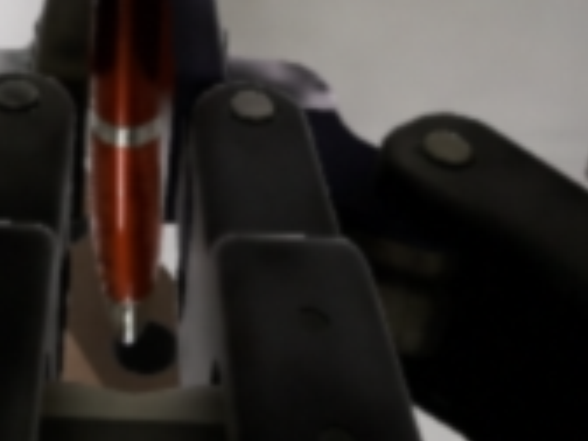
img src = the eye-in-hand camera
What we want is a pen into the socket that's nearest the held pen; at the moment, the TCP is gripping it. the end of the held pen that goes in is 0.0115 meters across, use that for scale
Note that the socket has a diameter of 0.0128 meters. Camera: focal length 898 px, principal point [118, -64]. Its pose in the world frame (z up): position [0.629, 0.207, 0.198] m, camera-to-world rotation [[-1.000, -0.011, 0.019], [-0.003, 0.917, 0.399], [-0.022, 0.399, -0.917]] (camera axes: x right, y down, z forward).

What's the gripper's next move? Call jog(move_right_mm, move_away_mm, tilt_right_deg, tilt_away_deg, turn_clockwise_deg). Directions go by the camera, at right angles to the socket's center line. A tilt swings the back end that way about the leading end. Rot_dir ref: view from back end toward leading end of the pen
jog(3.3, 2.1, 1, 6, 0)
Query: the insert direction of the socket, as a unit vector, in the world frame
[0.00, 1.00, 0.00]
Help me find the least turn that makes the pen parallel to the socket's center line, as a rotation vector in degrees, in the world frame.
[6, 0, -1]
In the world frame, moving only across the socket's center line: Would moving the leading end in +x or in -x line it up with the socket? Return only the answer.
-x
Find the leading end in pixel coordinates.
[128, 336]
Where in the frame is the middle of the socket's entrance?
[145, 346]
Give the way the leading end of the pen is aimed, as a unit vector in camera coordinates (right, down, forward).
[0.01, 0.87, 0.49]
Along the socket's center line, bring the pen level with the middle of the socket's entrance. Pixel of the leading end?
[128, 355]
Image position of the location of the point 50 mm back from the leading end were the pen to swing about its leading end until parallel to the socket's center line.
[130, 116]
